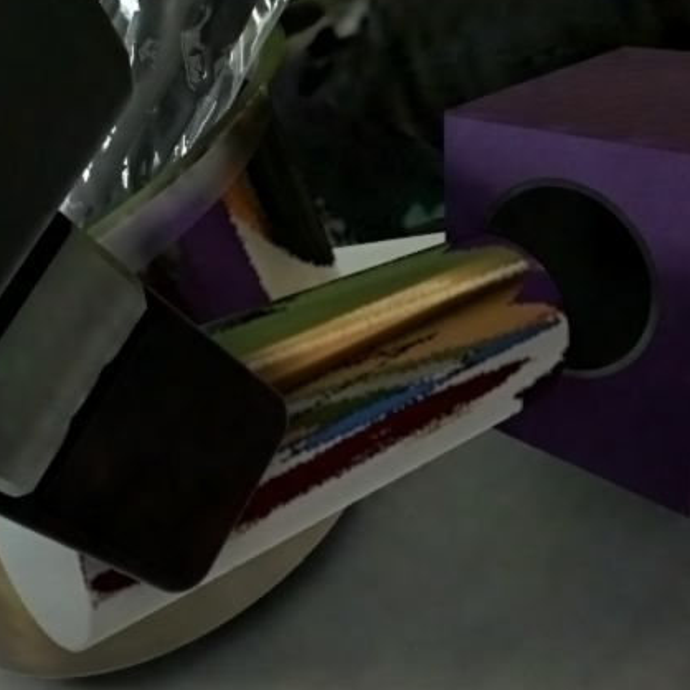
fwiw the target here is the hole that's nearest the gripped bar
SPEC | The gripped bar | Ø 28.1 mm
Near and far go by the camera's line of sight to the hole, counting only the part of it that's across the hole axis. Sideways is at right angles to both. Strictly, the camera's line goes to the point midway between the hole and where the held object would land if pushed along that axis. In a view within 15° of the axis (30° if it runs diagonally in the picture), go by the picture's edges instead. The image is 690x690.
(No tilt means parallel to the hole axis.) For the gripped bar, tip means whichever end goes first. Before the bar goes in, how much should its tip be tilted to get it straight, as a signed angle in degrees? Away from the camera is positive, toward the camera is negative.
-3.5°

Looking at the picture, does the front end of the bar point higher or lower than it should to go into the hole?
lower
